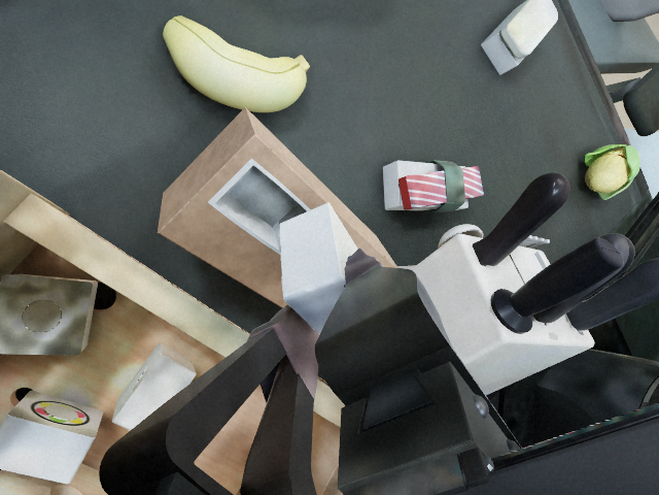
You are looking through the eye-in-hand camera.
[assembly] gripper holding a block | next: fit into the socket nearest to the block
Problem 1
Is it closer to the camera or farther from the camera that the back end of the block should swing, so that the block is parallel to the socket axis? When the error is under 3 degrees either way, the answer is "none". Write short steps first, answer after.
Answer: Leading end at [323, 240]
30 mm back along its center line: [332, 298]
If it were straight, that would be at [345, 286]
The difference has a component of 7.9 px farther from the camera
At about 1.92 px/mm, that's 7.9 / 1.92 = 4.1 mm
Its back end leans asin(4.1 / 30) = 8° that way, so its leading end points closer to the camera
=> closer
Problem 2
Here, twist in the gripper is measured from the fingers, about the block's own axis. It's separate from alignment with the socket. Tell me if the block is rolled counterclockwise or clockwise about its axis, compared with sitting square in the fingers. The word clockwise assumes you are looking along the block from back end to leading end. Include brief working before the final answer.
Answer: Across its leading end, its midline runs from [301, 249] to [346, 230]
Square in the fingers, that would run from [303, 251] to [345, 228]
So it's rolled about 8° clockwise
=> clockwise
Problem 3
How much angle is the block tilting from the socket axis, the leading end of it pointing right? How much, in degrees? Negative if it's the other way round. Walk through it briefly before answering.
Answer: Leading end at [323, 240]
30 mm back along its center line: [332, 298]
If it were straight, that would be at [345, 286]
The difference has a component of 16.1 px left
At about 2.75 px/mm, that's 16.1 / 2.75 = 5.9 mm
Its back end leans asin(5.9 / 30) = 11° that way, so its leading end points right
=> +11
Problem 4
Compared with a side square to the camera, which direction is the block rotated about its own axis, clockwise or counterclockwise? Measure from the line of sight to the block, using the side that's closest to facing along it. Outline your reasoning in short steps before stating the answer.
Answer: Across its leading end, its midline runs from [301, 249] to [346, 230]
Square to the camera, that would run from [298, 243] to [348, 236]
So it's rolled about 19° counterclockwise
=> counterclockwise
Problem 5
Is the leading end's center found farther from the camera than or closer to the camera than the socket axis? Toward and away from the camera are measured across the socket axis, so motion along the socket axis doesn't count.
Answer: farther
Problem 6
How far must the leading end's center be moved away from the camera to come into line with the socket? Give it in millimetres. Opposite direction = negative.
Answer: -5.8
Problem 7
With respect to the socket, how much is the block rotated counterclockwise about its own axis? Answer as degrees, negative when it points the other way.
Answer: -13
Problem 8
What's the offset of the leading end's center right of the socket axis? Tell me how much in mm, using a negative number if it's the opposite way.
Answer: +18.5
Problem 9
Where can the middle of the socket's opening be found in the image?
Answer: [267, 211]
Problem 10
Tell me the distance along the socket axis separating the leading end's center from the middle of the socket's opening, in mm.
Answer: 28.3 mm
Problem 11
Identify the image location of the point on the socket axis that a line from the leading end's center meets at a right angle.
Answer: [278, 245]
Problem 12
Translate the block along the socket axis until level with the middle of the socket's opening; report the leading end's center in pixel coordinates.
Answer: [308, 207]
